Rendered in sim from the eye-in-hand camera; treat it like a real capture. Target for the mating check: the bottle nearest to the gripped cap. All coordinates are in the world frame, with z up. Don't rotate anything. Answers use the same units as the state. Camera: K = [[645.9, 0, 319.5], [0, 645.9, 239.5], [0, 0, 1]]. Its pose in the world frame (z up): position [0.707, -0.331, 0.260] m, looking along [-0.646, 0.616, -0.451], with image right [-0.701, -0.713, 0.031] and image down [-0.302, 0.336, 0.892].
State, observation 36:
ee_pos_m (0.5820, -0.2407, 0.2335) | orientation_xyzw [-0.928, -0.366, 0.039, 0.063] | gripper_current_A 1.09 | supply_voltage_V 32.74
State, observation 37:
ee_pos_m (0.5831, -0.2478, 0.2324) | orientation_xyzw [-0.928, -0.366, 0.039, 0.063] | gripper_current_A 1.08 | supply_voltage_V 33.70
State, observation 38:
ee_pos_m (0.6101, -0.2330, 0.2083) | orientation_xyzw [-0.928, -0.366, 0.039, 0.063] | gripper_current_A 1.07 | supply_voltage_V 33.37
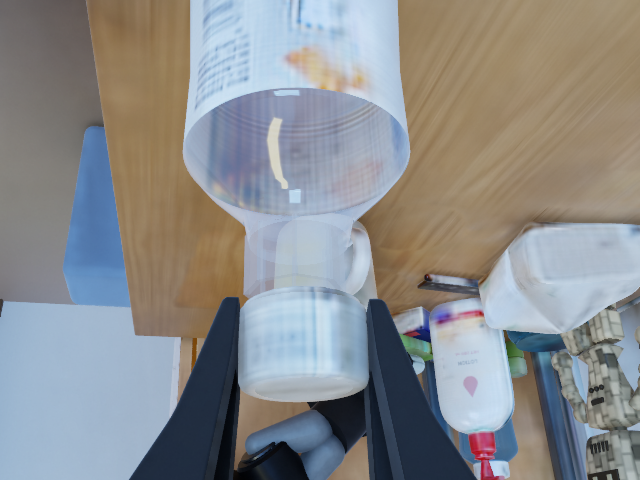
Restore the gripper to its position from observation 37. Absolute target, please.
(0.5831, -0.2478, 0.2324)
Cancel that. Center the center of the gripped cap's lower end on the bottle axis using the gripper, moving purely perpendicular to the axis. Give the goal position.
(0.6100, -0.2305, 0.2083)
